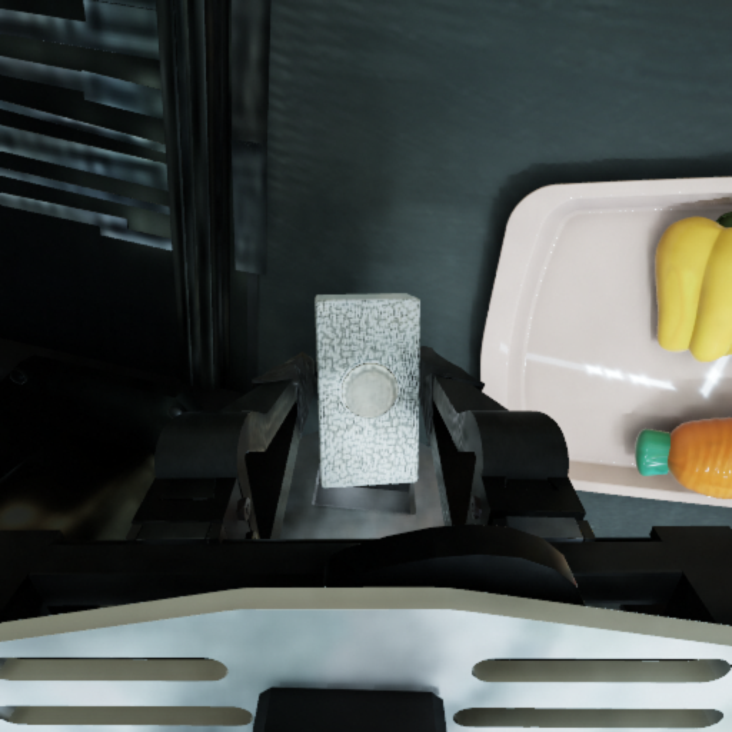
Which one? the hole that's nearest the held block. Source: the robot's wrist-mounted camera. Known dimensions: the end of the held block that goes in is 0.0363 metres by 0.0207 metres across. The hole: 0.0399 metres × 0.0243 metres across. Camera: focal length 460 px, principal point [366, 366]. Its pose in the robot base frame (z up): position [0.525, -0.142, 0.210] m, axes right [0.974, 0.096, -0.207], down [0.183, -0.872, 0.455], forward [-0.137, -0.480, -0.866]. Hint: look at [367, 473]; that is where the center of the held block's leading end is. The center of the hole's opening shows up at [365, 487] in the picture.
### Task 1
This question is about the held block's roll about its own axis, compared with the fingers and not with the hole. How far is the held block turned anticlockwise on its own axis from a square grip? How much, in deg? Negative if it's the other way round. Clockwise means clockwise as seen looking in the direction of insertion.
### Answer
8
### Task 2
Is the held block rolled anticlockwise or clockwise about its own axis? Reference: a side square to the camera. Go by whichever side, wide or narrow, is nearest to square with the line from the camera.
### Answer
anticlockwise
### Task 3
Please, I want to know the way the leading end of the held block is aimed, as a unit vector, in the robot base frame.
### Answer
[0.15, -0.96, 0.24]
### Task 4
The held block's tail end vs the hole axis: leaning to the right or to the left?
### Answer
left
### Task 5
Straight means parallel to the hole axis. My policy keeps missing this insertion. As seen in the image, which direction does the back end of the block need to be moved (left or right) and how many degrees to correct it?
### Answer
Right, 7 degrees
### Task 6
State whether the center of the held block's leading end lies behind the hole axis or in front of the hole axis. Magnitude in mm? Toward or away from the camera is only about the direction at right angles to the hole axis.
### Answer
in front, 0.5 mm
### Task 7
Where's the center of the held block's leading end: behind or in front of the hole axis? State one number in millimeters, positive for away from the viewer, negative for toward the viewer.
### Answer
-0.5
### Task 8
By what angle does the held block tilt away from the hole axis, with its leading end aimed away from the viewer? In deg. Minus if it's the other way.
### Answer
-15
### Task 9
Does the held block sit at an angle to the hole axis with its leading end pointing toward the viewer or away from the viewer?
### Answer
toward
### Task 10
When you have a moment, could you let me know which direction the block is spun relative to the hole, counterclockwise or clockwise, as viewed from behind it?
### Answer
Counterclockwise
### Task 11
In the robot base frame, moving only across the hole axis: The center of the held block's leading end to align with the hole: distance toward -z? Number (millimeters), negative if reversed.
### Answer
0.5
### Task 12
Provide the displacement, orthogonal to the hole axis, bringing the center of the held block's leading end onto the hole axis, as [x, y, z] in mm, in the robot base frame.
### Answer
[-0.1, 0.0, -0.5]
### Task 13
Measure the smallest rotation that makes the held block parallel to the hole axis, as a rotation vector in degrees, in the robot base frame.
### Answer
[14, 0, -9]
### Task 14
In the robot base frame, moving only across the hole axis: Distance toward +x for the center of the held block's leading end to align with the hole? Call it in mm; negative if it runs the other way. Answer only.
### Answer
-0.1
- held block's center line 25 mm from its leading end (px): [366, 413]
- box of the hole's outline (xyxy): [311, 462, 416, 514]
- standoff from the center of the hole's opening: 7.7 mm
